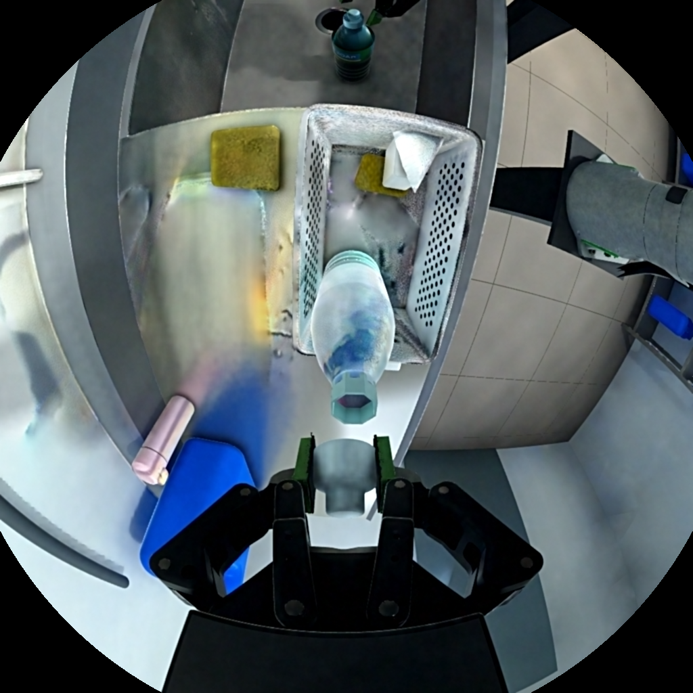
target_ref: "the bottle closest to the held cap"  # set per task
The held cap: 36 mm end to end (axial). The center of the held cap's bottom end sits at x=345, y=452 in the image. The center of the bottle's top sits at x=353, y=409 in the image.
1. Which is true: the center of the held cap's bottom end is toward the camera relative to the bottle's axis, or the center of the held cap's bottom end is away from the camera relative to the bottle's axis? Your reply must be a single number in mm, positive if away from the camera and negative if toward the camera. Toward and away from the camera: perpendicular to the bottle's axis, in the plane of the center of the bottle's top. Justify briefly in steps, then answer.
Leading end at x=345, y=452, bottle at x=353, y=409
Gap along the axis ≈ 24.8 mm
Pushed straight on, it lands at x=345, y=419
Its miss has a component of 10.0 px away from the camera
Scale that way ≈ 1.12 px/mm
Offset = 10.0 / 1.12 = 8.9 mm
Answer: 8.9

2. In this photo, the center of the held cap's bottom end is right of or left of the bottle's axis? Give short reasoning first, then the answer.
Leading end at x=345, y=452, bottle at x=353, y=409
Gap along the axis ≈ 24.8 mm
Pushed straight on, it lands at x=345, y=419
Its miss has a component of 8.1 px left
Scale that way ≈ 1.66 px/mm
Offset = 8.1 / 1.66 = 4.9 mm
Answer: left

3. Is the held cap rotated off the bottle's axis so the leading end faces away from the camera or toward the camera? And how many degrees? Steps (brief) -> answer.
Leading end at x=345, y=452
30 mm back along its center line: x=345, y=504
If it were straight, that would be at x=344, y=501
The difference has a component of 3.5 px away from the camera
At about 0.8 px/mm, that's 3.5 / 0.8 = 4.4 mm
Its back end leans asin(4.4 / 30) = 8° that way, so its leading end points toward the camera
Answer: 8° toward

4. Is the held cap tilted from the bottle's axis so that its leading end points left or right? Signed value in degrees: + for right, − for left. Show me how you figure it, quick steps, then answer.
Leading end at x=345, y=452
30 mm back along its center line: x=345, y=504
If it were straight, that would be at x=344, y=501
The difference has a component of 1.1 px right
At about 2.05 px/mm, that's 1.1 / 2.05 = 0.5 mm
Its back end leans asin(0.5 / 30) = 1° that way, so its leading end points left
Answer: -1

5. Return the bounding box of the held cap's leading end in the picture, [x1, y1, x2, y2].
[313, 437, 376, 464]

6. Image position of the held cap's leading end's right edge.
x=376, y=451

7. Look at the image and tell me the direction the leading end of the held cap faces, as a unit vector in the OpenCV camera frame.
[-0.01, -0.66, 0.75]
